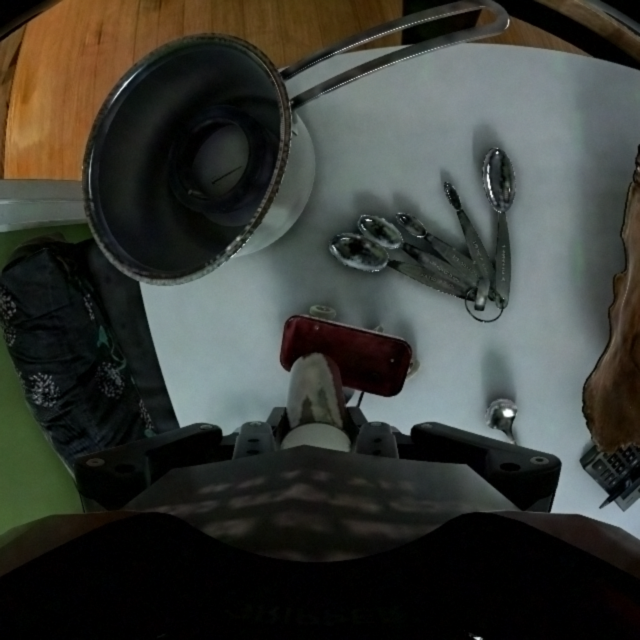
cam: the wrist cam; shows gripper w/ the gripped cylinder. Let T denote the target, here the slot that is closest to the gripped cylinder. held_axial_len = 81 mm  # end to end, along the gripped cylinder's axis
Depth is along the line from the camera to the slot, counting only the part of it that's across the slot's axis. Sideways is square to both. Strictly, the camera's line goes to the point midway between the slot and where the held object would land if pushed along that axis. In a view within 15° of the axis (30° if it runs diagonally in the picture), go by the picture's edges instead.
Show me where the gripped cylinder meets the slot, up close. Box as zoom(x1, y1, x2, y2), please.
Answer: zoom(180, 240, 450, 510)
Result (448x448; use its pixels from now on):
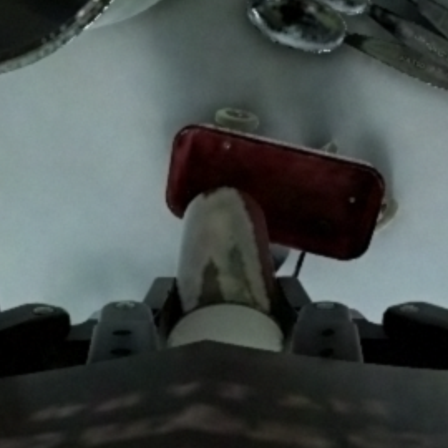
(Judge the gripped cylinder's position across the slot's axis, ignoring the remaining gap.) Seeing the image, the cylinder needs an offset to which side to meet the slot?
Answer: The right
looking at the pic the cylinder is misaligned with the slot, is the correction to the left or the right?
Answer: to the right
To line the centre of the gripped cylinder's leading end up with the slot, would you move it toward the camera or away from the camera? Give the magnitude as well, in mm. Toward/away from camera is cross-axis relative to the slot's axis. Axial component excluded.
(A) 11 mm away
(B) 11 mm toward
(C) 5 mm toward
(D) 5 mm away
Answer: C
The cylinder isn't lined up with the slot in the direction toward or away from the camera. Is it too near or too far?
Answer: Too far
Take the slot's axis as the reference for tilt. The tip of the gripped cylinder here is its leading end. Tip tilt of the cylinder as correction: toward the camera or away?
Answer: As correction, the tip should be tilted 6.2° toward the camera.
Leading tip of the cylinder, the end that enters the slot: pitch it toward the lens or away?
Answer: Toward the lens
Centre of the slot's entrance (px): x=271, y=195
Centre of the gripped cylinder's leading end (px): x=224, y=225
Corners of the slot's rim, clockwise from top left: x=179, y=125, x=386, y=175, x=359, y=261, x=166, y=212
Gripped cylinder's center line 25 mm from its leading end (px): x=224, y=254
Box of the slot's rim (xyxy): [166, 125, 386, 261]
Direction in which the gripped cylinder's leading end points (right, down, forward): [-0.02, -0.26, 0.97]
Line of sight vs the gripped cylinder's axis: 24.8 deg
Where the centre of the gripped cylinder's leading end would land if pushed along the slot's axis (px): x=241, y=193
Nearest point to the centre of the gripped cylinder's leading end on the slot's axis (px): x=258, y=228
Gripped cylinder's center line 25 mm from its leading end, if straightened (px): x=207, y=254
